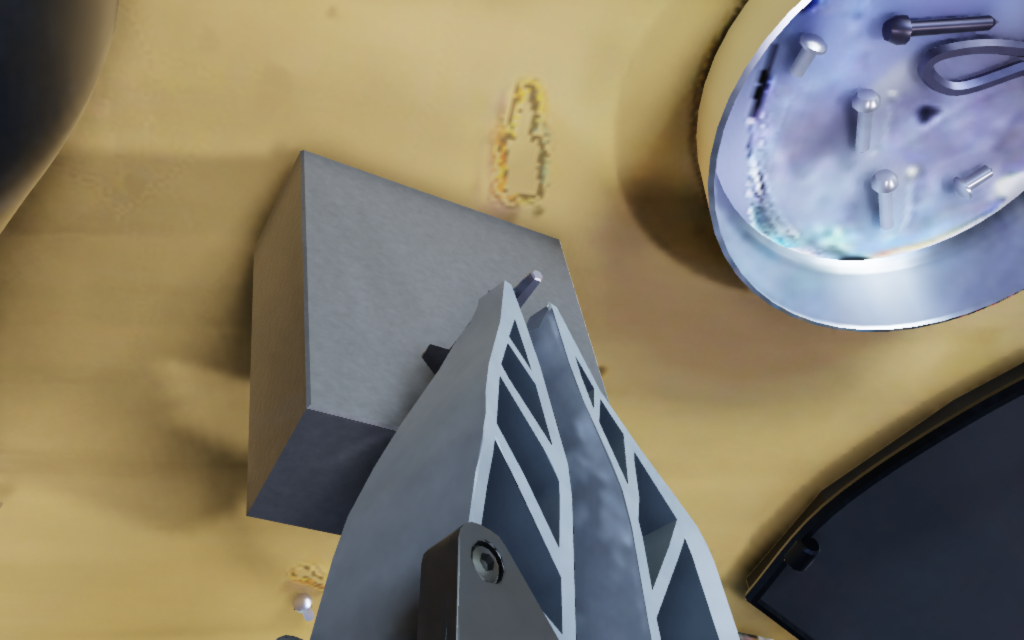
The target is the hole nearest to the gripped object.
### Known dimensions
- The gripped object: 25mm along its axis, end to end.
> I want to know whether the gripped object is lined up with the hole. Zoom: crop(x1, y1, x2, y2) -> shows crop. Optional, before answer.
crop(350, 200, 590, 440)
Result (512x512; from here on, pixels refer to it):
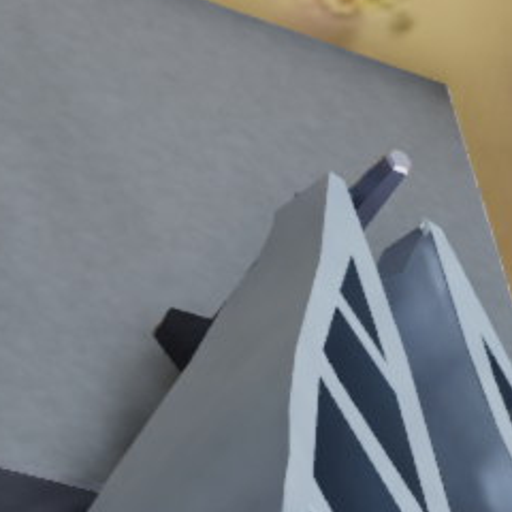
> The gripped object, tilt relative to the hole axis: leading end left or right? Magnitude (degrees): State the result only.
Left, 4°
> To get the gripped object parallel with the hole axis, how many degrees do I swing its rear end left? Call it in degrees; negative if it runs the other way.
4
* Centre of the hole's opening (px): (200, 346)
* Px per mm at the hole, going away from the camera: 7.7
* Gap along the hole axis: 2 mm
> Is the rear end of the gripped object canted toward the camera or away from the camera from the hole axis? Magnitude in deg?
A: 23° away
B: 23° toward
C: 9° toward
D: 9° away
C
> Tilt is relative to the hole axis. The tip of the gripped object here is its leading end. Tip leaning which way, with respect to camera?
Away from the camera.
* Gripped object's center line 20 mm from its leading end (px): (361, 197)
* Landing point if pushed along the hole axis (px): (217, 385)
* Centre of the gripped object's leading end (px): (231, 363)
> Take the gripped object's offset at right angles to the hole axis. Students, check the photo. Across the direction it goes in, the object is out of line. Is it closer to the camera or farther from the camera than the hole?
Closer
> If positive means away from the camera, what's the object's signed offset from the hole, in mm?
-3 mm
